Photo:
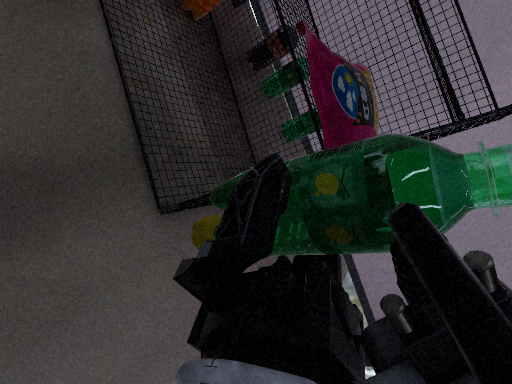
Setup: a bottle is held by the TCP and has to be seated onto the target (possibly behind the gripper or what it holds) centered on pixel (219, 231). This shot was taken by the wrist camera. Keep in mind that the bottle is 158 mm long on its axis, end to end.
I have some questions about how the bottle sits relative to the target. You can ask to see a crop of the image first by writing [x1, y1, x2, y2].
[120, 110, 350, 340]
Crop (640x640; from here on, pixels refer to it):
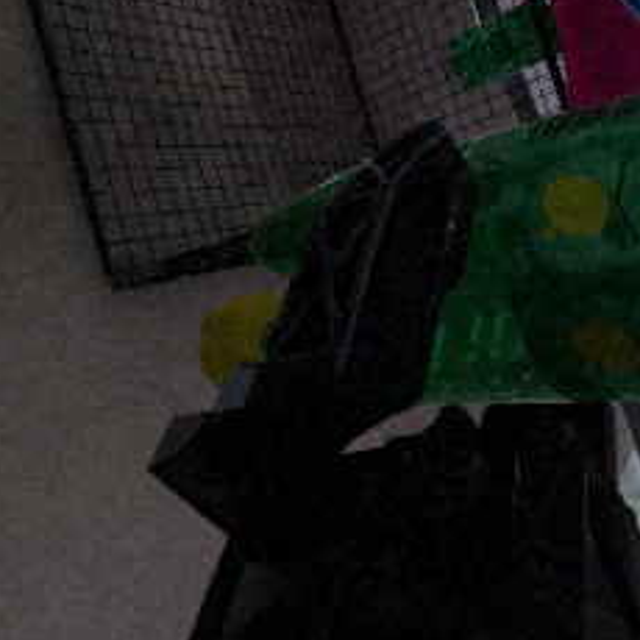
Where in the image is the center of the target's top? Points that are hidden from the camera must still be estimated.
(277, 338)
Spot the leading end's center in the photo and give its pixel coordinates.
(315, 295)
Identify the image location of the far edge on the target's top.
(308, 328)
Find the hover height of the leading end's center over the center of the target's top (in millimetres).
27.2 mm
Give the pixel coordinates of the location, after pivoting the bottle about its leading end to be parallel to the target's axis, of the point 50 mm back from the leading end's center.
(481, 243)
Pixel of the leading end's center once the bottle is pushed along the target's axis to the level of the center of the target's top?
(243, 317)
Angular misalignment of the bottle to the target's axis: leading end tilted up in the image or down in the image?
up
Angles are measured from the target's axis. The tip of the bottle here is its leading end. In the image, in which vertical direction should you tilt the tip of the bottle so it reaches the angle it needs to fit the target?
Down
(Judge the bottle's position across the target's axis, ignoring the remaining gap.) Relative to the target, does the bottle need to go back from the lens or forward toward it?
Back from the lens, 10.8 mm.
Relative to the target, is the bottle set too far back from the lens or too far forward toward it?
Too far forward toward the lens, 10.8 mm.
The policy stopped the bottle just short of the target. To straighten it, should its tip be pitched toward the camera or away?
Its tip should be pitched toward the camera.
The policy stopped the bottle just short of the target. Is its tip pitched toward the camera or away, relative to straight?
Its tip is pitched away from the camera.
